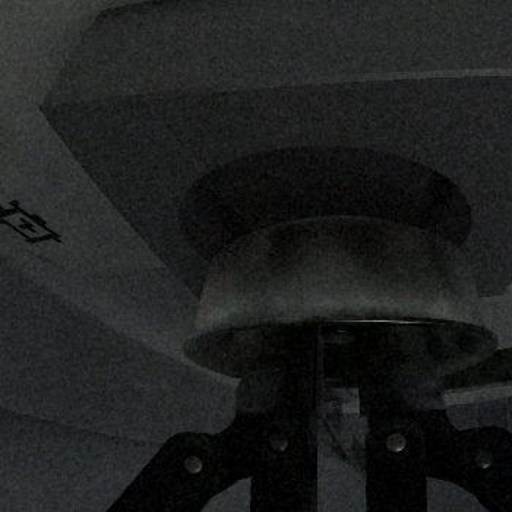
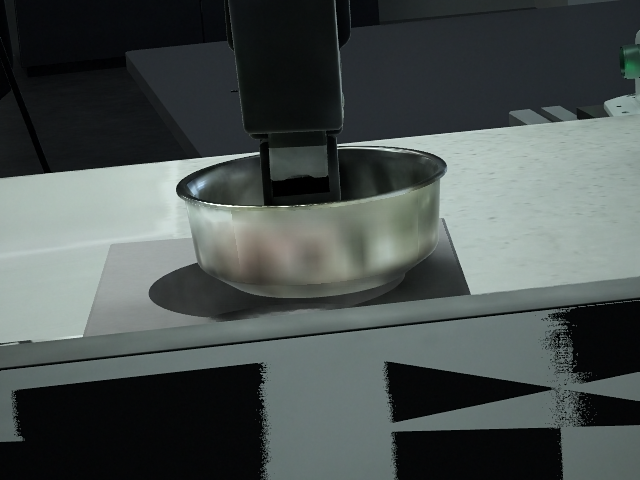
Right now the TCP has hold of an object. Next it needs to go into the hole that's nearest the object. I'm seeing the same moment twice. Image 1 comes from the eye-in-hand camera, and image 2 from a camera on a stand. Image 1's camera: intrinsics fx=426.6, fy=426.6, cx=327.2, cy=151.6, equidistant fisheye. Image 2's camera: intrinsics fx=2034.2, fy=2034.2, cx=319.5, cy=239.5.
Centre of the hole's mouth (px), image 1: (324, 240)
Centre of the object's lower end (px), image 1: (338, 262)
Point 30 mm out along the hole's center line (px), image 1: (323, 355)
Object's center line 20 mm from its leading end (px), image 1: (339, 330)
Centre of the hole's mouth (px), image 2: (276, 281)
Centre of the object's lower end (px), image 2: (319, 273)
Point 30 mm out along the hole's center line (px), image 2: (268, 181)
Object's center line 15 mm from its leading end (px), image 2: (315, 224)
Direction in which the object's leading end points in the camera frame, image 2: [0.08, 0.97, 0.24]
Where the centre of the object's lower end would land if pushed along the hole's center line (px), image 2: (319, 275)
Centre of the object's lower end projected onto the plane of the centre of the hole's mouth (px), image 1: (338, 261)
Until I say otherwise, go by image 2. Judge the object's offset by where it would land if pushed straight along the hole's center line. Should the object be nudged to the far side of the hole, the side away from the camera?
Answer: No
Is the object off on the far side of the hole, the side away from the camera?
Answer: Yes
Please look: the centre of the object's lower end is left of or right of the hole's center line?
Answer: Right
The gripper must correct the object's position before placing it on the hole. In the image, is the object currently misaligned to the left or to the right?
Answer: To the right
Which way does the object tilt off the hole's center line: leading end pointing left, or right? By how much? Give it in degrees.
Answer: 0°
